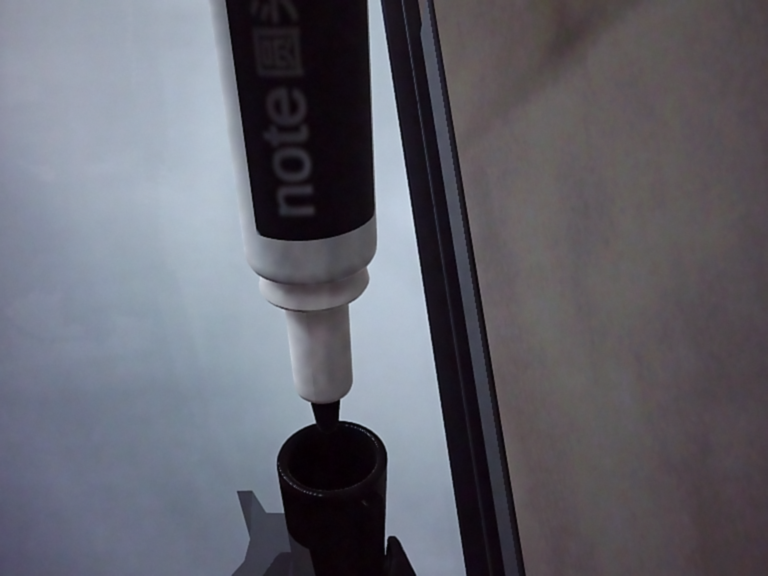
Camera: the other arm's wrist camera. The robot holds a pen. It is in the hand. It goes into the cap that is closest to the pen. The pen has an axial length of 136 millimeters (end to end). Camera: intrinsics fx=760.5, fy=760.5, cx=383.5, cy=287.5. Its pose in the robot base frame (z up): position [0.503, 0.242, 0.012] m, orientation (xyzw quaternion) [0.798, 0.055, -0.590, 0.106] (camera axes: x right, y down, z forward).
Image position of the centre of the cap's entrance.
x=332, y=455
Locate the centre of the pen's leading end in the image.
x=328, y=431
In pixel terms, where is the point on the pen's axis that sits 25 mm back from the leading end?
x=313, y=265
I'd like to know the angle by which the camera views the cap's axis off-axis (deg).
47
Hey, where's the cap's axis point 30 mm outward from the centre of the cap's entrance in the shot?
x=320, y=249
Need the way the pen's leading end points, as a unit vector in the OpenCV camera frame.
[0.03, 0.86, 0.51]
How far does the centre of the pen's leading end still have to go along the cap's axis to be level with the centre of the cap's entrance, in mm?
2 mm
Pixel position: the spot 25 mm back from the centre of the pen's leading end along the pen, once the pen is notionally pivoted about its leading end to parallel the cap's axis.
x=318, y=264
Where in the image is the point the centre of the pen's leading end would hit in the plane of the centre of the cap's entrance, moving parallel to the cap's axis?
x=328, y=440
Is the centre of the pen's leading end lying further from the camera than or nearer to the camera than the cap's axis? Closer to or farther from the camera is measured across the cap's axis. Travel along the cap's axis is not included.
Further
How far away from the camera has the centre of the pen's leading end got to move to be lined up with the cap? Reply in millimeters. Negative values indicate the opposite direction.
-3
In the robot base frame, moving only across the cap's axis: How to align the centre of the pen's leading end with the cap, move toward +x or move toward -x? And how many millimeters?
3 mm +x
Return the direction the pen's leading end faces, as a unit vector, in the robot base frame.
[-0.28, -0.96, -0.08]
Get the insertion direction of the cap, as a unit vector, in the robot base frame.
[-0.29, -0.96, -0.06]
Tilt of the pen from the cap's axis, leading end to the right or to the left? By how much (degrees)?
1 degree right
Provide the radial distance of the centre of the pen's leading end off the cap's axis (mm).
3
